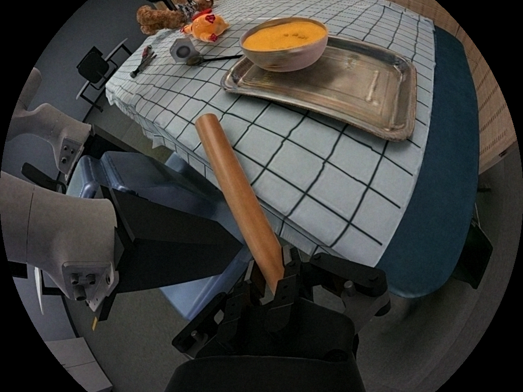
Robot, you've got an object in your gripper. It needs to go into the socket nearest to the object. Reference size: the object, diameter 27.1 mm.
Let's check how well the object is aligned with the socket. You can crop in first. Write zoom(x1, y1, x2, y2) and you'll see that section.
zoom(110, 30, 290, 210)
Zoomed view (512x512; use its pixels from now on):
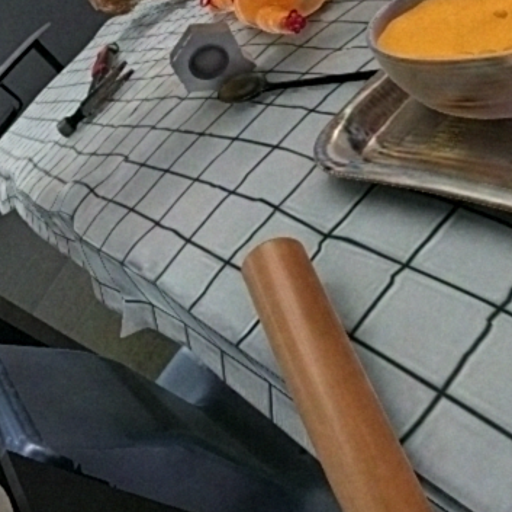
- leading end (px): (272, 259)
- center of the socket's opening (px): (208, 62)
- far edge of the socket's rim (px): (213, 78)
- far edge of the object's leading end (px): (277, 277)
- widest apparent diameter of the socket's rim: 42 px
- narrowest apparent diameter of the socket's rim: 35 px
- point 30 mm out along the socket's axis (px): (211, 73)
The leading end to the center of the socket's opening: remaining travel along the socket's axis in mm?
Hard to tell from this far: about 212 to 255 mm. A closer look would settle it.
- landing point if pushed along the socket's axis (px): (214, 72)
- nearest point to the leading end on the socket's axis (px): (262, 242)
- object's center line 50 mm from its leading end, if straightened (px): (303, 348)
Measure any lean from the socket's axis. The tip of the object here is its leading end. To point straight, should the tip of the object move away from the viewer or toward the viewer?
away
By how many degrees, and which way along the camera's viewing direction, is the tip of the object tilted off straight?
12° toward the camera
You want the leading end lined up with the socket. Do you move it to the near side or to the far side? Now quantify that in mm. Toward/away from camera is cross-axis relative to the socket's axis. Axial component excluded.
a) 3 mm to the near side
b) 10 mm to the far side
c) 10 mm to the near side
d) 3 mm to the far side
c
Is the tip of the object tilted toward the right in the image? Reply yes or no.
no
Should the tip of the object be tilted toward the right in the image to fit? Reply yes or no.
yes
